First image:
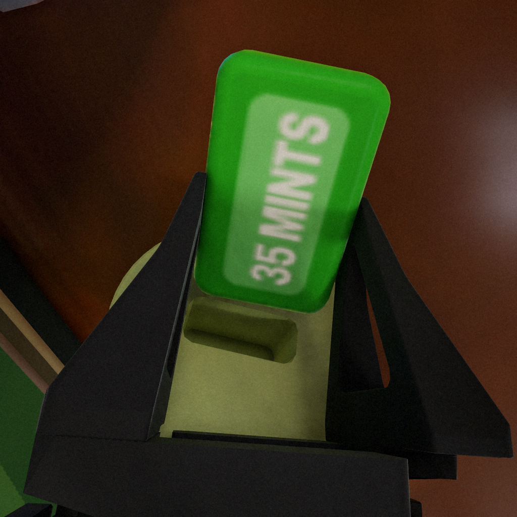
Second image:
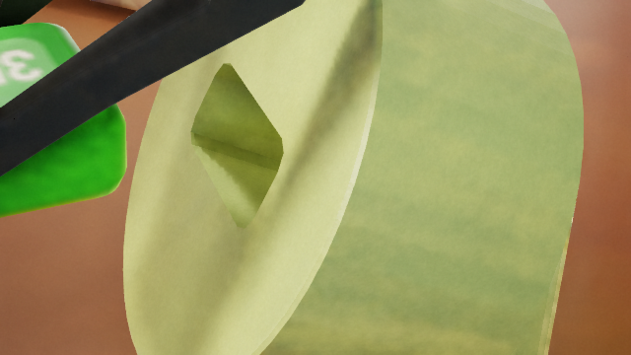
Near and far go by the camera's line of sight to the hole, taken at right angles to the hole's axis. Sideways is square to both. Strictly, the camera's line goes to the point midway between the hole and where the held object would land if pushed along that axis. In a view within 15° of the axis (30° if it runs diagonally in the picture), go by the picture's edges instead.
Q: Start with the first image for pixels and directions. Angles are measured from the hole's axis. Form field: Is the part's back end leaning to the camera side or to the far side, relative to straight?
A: The back end leans 23° to the far side.
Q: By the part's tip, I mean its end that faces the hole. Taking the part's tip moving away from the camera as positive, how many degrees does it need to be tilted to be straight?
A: 23°
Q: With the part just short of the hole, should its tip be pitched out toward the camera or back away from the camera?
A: Back away from the camera
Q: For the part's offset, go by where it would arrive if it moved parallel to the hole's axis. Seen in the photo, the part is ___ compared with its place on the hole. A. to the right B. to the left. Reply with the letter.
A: B
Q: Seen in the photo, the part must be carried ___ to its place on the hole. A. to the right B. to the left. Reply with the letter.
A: A
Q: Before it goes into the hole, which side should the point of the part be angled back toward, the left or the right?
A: It should be angled back toward the left.
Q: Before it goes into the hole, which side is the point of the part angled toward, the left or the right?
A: It's angled toward the right.
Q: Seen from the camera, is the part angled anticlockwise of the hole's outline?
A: No
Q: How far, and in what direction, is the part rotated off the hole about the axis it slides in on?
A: 3 degrees clockwise
